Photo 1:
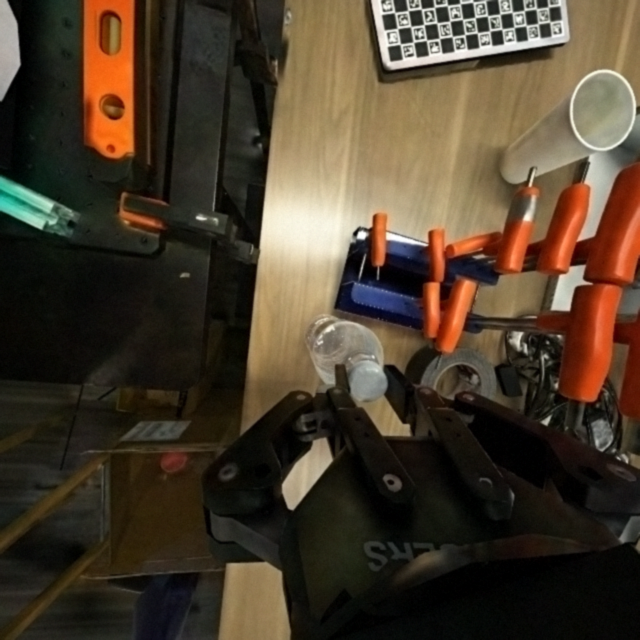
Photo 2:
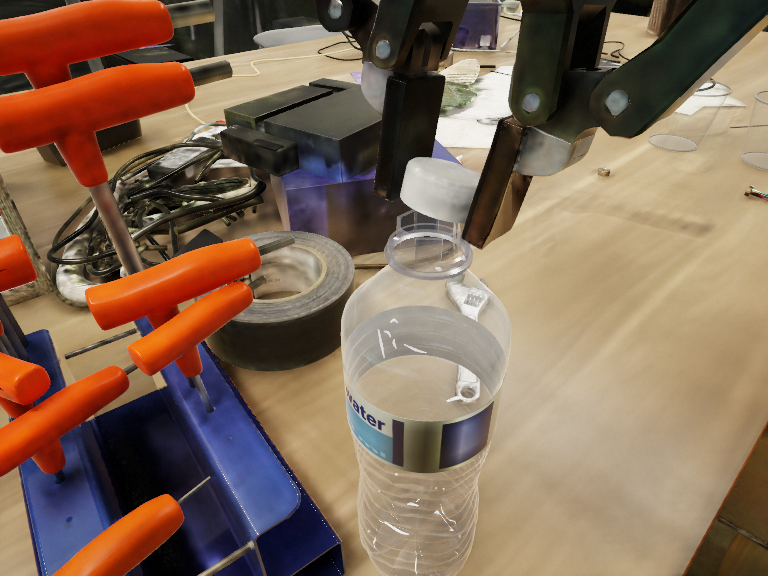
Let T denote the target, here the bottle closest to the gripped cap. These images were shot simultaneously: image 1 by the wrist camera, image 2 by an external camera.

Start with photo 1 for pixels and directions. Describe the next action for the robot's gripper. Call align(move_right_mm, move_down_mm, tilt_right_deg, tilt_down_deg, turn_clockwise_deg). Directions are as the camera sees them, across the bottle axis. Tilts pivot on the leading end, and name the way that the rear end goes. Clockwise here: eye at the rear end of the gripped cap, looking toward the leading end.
align(2.3, -2.6, 6, -14, 0)
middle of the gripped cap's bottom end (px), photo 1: (364, 377)
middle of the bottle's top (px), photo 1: (365, 370)
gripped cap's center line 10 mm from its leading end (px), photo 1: (367, 386)
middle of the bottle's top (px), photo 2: (428, 223)
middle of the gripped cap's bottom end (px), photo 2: (440, 205)
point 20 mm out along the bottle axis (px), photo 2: (432, 164)
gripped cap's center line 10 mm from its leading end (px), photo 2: (449, 175)
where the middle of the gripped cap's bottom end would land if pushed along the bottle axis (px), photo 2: (438, 222)
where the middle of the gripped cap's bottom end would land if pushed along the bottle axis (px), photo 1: (362, 374)
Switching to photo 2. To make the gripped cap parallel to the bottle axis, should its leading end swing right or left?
right
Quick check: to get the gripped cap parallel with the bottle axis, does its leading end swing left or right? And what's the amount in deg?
13 degrees right
